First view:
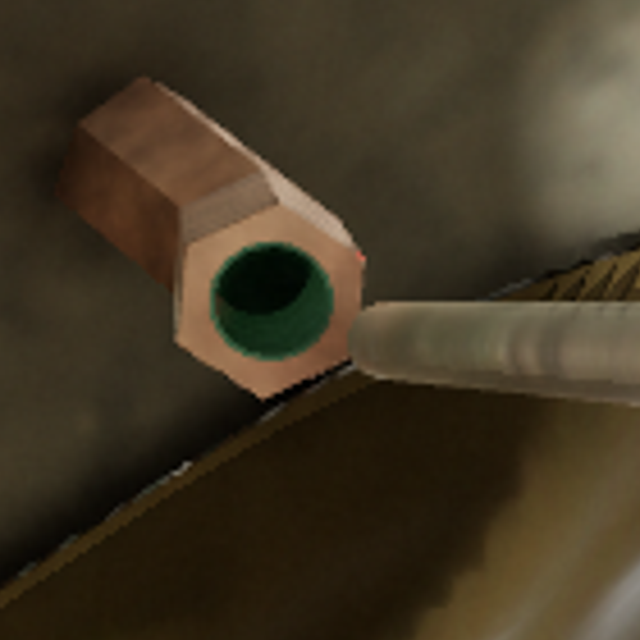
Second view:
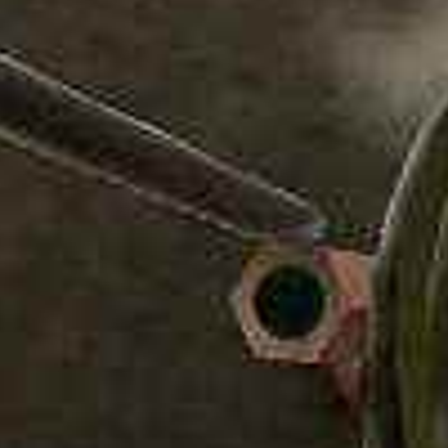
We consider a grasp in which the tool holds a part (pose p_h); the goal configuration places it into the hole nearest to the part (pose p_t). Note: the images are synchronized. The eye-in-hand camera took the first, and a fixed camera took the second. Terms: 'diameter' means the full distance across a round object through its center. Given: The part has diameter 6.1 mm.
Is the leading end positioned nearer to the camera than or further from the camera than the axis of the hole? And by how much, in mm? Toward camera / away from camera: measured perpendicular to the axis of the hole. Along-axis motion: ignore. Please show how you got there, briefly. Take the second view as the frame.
Leading end at (306, 231), hole at (289, 302)
Gap along the axis ≈ 1.9 mm
Pushed straight in, it lands at (313, 232)
Its miss has a component of 14.3 px nearer to the camera
Scale that way ≈ 7.64 px/mm
Offset = 14.3 / 7.64 = 1.9 mm
Answer: Nearer, 1.9 mm

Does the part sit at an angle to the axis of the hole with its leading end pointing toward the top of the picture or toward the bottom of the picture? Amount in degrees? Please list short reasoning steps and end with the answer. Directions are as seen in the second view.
Leading end at (306, 231)
30 mm back along its center line: (131, 153)
If it were straight, that would be at (162, 201)
The difference has a component of 44.0 px toward the top of the picture
At about 10.4 px/mm, that's 44.0 / 10.4 = 4.2 mm
Its rear end leans asin(4.2 / 30) = 8° that way, so its leading end points toward the bottom of the picture
Answer: Down, 8°

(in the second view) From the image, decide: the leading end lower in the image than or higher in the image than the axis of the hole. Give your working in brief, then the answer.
Leading end at (306, 231), hole at (289, 302)
Gap along the axis ≈ 1.9 mm
Pushed straight in, it lands at (313, 232)
Its miss has a component of 72.7 px toward the top of the picture
Scale that way ≈ 8.1 px/mm
Offset = 72.7 / 8.1 = 9.0 mm
Answer: Higher

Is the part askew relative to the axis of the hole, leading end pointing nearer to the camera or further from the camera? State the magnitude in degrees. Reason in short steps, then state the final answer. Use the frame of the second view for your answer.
Leading end at (306, 231)
30 mm back along its center line: (131, 153)
If it were straight, that would be at (162, 201)
The difference has a component of 41.5 px further from the camera
At about 9.6 px/mm, that's 41.5 / 9.6 = 4.3 mm
Its rear end leans asin(4.3 / 30) = 8° that way, so its leading end points nearer to the camera
Answer: Nearer, 8°
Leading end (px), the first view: (382, 340)
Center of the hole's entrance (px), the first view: (271, 301)
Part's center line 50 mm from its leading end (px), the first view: (568, 350)
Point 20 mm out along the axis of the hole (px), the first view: (283, 335)
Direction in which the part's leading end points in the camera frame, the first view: [-0.45, 0.00, 0.89]
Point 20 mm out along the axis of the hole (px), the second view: (200, 296)
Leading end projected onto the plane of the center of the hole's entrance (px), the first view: (380, 337)
